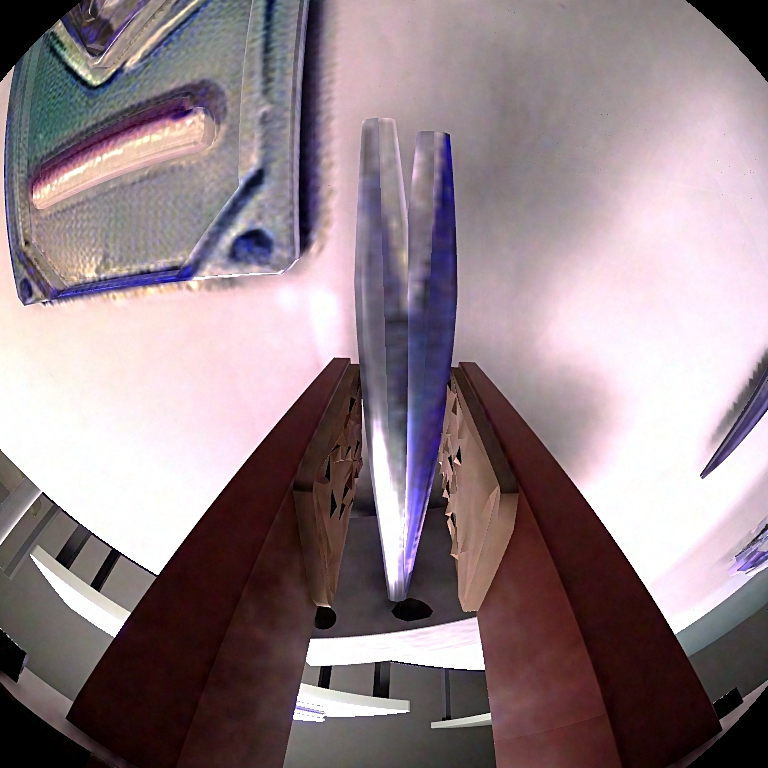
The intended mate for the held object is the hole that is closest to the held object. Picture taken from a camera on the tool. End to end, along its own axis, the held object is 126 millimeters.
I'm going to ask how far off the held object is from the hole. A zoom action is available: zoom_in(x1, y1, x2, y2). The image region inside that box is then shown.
zoom_in(340, 540, 450, 650)
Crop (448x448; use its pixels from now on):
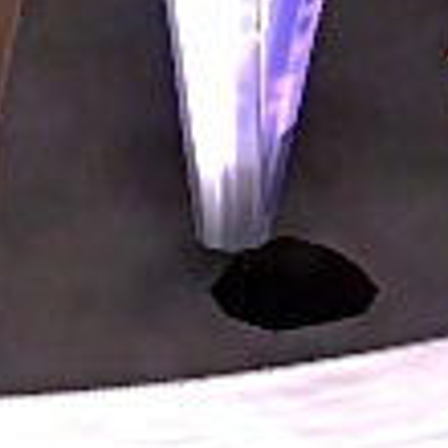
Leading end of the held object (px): (233, 236)
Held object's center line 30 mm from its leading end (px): (241, 20)
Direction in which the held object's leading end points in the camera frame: [0.01, 0.91, 0.41]
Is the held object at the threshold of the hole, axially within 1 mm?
Yes
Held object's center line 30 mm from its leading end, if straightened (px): (240, 47)
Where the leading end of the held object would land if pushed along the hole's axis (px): (233, 237)
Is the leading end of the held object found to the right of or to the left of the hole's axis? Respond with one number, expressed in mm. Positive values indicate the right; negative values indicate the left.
-5.0
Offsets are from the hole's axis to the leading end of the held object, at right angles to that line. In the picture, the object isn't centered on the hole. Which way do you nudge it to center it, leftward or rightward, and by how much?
Rightward, 5.0 mm
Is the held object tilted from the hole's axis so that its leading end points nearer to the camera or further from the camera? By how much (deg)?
Nearer, 4°
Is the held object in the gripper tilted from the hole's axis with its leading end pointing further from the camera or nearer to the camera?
Nearer
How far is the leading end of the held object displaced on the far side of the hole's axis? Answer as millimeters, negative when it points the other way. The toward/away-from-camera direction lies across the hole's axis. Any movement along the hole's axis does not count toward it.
3.9
